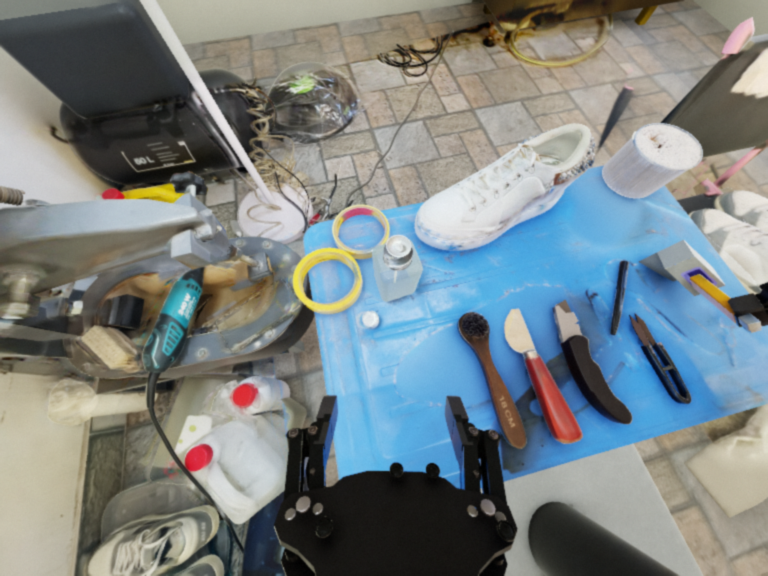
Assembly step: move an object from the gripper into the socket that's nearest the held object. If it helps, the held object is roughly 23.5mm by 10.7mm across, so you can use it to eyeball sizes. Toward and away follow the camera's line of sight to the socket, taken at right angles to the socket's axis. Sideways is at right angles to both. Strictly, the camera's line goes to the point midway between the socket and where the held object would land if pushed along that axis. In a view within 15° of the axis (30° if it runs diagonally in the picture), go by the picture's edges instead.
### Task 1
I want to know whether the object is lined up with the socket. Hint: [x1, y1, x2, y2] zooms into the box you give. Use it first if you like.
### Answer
[660, 250, 760, 350]
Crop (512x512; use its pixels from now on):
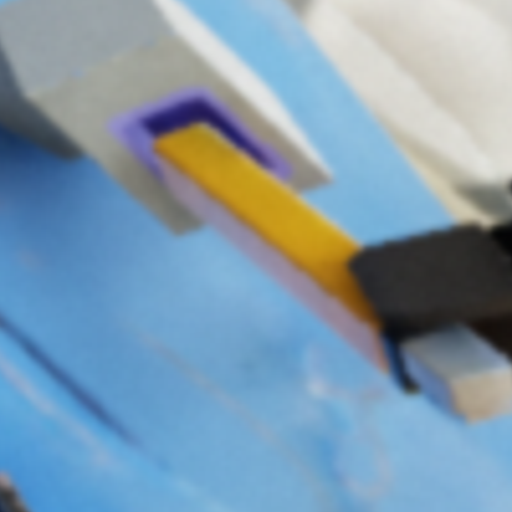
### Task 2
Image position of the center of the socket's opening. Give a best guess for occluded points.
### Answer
(198, 148)
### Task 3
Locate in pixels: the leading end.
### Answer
(183, 155)
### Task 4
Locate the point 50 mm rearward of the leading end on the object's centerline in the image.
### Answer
(355, 296)
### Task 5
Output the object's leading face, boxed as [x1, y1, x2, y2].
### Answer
[146, 118, 220, 191]
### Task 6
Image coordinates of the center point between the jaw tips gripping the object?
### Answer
(388, 328)
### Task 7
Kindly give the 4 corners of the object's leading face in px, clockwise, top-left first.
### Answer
(146, 139), (201, 118), (220, 171), (167, 191)
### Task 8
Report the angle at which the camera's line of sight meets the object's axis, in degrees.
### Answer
55 degrees
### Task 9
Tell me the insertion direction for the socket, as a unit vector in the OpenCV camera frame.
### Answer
[0.47, -0.57, 0.67]
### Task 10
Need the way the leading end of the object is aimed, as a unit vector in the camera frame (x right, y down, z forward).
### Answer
[0.10, -0.66, 0.74]
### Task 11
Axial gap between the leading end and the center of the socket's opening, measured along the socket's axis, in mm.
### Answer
7.0 mm
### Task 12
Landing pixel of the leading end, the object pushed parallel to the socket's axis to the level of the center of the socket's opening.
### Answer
(175, 141)
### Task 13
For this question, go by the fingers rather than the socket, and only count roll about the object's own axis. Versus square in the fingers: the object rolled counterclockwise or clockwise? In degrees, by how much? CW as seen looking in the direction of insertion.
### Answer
clockwise, 8 degrees
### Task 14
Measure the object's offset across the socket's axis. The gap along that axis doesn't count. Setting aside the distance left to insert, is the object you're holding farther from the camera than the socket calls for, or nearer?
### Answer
Nearer
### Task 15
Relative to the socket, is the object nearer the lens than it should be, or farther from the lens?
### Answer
Nearer
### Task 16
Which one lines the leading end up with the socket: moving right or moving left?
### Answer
right
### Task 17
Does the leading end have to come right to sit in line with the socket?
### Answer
yes
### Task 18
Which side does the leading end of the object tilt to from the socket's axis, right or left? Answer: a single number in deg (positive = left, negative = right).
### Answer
14
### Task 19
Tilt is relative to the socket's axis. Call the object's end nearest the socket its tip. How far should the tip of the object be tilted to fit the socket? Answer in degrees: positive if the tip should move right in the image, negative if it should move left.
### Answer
+14°
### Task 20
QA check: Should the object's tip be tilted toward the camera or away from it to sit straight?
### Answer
The tip should be tilted 18° away from the camera.
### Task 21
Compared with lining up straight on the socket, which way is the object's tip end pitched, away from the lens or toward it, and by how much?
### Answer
Toward the lens, 18°
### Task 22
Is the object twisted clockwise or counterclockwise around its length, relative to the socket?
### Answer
clockwise
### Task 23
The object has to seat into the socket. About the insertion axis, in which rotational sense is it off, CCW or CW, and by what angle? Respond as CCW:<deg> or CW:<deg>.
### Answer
CW:13
